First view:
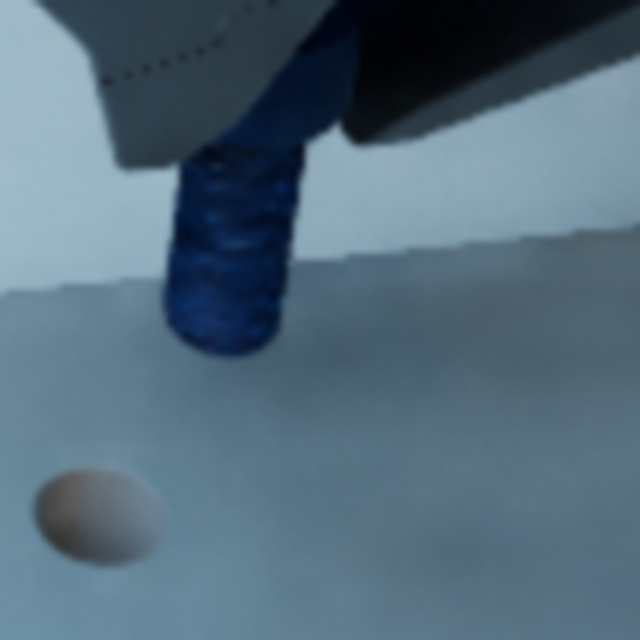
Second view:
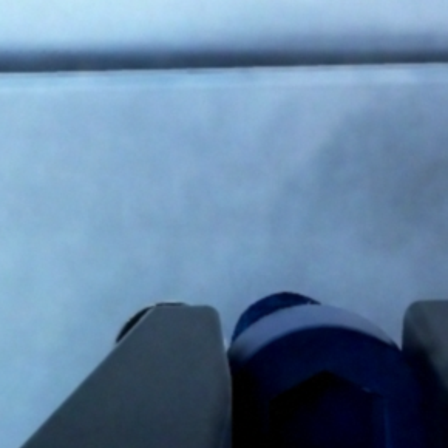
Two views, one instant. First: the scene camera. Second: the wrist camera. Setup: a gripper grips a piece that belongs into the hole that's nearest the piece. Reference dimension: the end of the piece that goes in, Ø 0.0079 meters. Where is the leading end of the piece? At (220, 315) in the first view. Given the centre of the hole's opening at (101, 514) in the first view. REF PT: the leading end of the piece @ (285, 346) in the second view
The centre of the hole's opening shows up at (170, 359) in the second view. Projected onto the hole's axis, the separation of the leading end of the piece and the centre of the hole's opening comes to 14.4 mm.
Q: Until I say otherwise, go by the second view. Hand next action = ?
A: Shift the piece 8 mm to the left and 4 mm toward the bottom of the picture. Then push it straight in.
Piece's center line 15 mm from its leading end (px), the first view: (244, 146)
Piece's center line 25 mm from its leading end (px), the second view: (321, 423)
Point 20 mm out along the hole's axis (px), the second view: (180, 411)
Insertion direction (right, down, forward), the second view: [0.01, -0.05, 1.00]
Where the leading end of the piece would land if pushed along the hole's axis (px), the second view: (267, 315)
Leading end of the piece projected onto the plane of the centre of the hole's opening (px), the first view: (196, 466)

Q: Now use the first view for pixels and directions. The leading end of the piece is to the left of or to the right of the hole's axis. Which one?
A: Right
